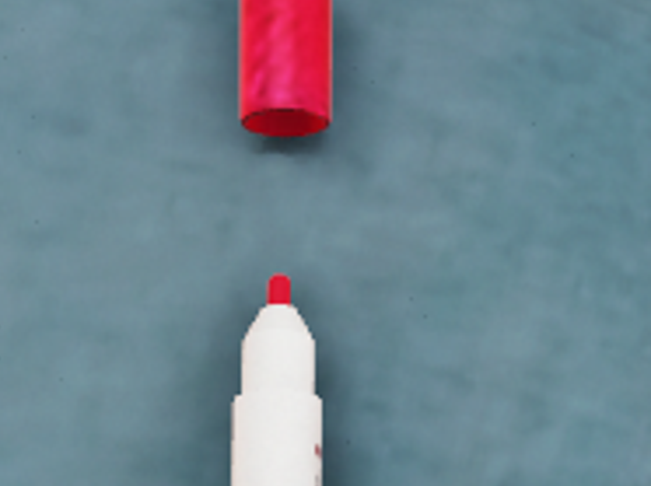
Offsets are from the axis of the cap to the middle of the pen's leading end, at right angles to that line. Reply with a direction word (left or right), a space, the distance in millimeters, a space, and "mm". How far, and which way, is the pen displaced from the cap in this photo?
left 1.0 mm
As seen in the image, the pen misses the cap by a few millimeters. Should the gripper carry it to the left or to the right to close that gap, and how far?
To the right, 1.0 mm
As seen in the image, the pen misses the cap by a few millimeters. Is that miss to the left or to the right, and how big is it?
To the left, 1.0 mm
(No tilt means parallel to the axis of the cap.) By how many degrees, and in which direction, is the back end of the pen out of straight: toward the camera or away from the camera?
16°, toward the camera
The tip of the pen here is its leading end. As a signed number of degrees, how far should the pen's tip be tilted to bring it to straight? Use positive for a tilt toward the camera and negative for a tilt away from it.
+16°
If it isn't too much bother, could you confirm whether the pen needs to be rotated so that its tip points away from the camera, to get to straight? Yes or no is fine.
No
